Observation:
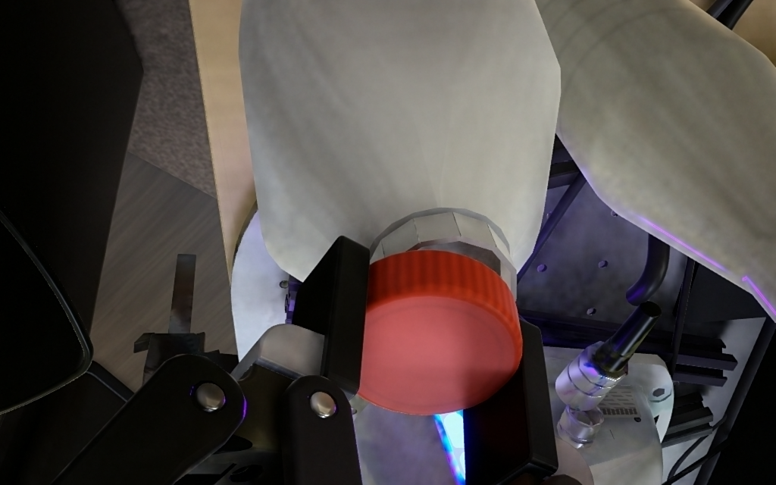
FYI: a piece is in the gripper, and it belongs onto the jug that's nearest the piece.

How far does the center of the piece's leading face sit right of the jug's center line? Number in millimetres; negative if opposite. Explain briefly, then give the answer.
Leading end at (425, 314), jug at (444, 297)
Gap along the axis ≈ 4.7 mm
Pushed straight on, it lands at (422, 301)
Its miss has a component of 23.0 px left
Scale that way ≈ 4.41 px/mm
Offset = 23.0 / 4.41 = 5.2 mm
Answer: -5.2

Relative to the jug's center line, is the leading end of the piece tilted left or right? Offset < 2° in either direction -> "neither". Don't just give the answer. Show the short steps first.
Leading end at (425, 314)
10 mm back along its center line: (426, 348)
If it were straight, that would be at (433, 346)
The difference has a component of 7.1 px left
At about 4.74 px/mm, that's 7.1 / 4.74 = 1.5 mm
Its rear end leans asin(1.5 / 10) = 9° that way, so its leading end points right
Answer: right
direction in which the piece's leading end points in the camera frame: [0.01, -0.64, 0.77]
